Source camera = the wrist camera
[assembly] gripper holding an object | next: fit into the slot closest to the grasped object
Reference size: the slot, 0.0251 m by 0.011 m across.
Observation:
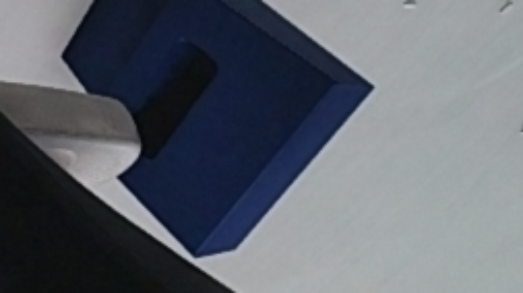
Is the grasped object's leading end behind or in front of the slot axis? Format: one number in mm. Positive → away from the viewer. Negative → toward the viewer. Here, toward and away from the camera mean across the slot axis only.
3.7
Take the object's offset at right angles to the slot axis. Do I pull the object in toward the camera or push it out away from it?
Pull it in toward the camera, 3.7 mm.
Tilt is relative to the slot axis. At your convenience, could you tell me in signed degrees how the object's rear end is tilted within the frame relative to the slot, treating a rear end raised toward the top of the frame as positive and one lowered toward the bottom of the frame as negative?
+5°
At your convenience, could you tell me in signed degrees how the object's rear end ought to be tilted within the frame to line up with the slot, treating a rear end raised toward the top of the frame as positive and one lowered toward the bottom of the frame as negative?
-5°
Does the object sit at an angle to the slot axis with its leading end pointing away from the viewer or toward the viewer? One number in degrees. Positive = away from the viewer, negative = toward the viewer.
-3
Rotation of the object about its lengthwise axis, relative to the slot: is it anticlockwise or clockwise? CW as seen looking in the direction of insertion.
Clockwise
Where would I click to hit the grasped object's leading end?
(112, 153)
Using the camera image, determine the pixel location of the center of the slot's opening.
(165, 100)
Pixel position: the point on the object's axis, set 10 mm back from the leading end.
(77, 150)
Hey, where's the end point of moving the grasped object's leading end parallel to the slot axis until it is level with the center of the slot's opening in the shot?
(150, 152)
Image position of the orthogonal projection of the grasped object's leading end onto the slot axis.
(127, 98)
